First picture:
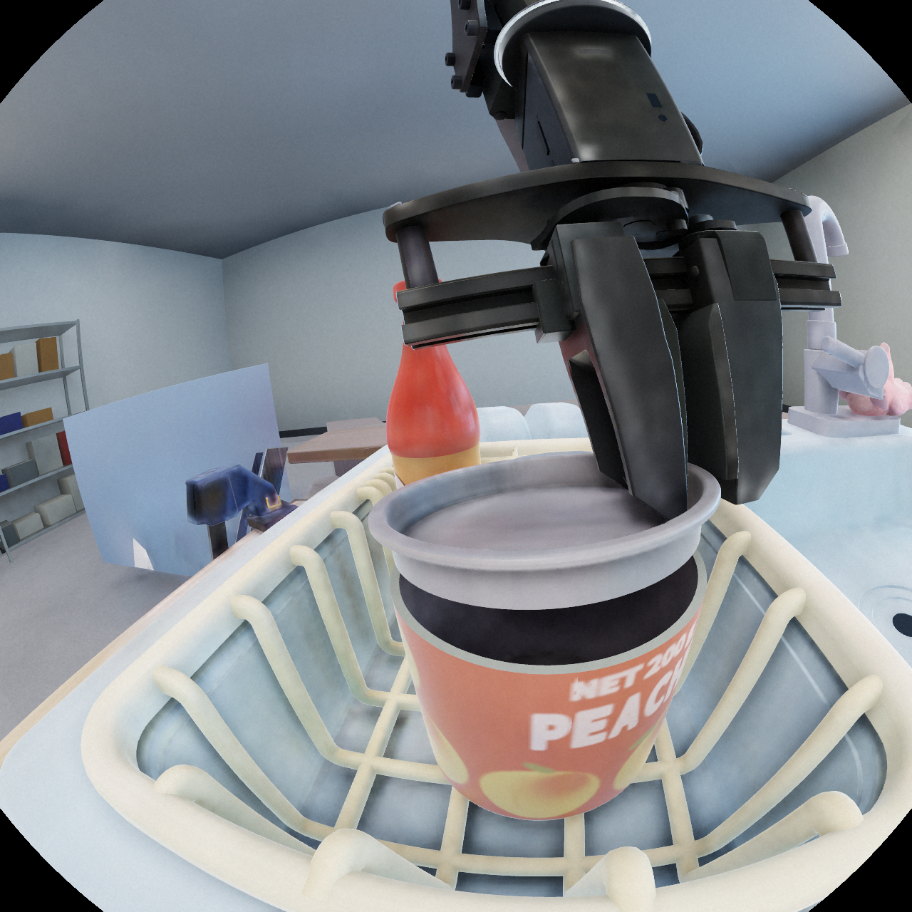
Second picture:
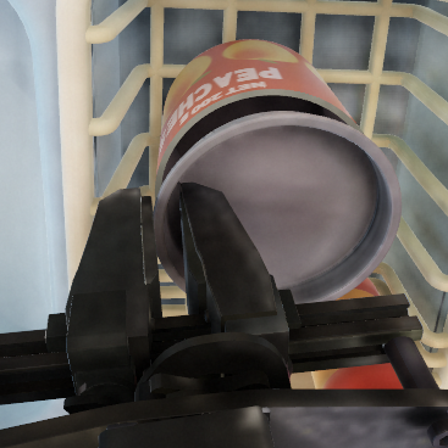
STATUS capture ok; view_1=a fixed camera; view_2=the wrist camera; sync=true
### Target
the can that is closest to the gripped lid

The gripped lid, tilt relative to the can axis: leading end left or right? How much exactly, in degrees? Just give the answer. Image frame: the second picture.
1° left
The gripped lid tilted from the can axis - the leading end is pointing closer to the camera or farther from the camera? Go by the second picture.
closer
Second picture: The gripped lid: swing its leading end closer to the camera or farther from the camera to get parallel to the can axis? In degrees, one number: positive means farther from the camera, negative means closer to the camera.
6
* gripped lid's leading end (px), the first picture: (545, 528)
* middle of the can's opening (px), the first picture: (548, 559)
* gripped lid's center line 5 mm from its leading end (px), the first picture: (544, 504)
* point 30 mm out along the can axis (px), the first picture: (543, 409)
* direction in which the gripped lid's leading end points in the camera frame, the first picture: [0.13, 0.98, 0.15]
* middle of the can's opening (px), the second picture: (266, 194)
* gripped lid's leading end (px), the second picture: (272, 206)
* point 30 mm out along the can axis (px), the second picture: (284, 256)
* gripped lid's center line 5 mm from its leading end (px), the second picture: (275, 217)
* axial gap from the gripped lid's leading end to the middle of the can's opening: 7 mm
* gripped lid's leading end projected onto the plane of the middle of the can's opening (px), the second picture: (268, 194)
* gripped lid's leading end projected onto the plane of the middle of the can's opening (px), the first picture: (546, 559)
